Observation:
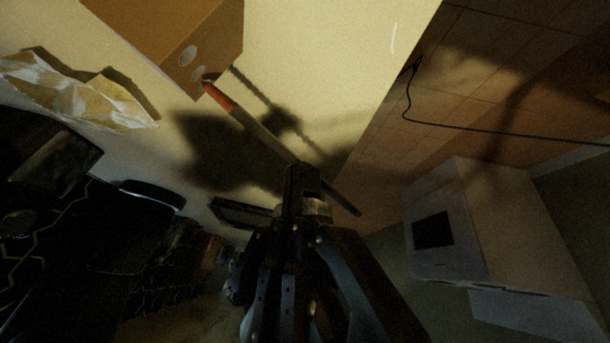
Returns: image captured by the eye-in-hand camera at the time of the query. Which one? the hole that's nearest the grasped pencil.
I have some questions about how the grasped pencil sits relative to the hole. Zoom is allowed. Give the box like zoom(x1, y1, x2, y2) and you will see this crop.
zoom(170, 50, 270, 150)
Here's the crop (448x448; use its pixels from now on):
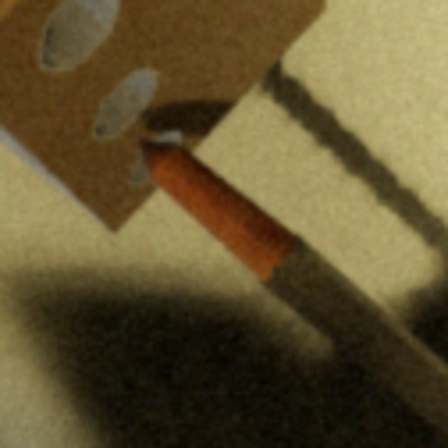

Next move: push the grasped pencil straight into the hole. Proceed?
Not yet. Tilt the grasped pencil's tail end 13° closer to the camera, pivoting on its leading end. Shift the grasped pencil 2 mm up in the image and 2 mm farther from the camera. Then push it straight in.

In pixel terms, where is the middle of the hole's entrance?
[126, 104]

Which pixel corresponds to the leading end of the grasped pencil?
[138, 139]

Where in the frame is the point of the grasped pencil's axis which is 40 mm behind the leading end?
[414, 373]

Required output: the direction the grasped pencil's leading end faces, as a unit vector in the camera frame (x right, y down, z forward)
[-0.64, -0.54, -0.55]

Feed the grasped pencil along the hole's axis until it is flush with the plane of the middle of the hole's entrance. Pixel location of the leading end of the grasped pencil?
[108, 113]

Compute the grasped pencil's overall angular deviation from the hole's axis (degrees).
13°
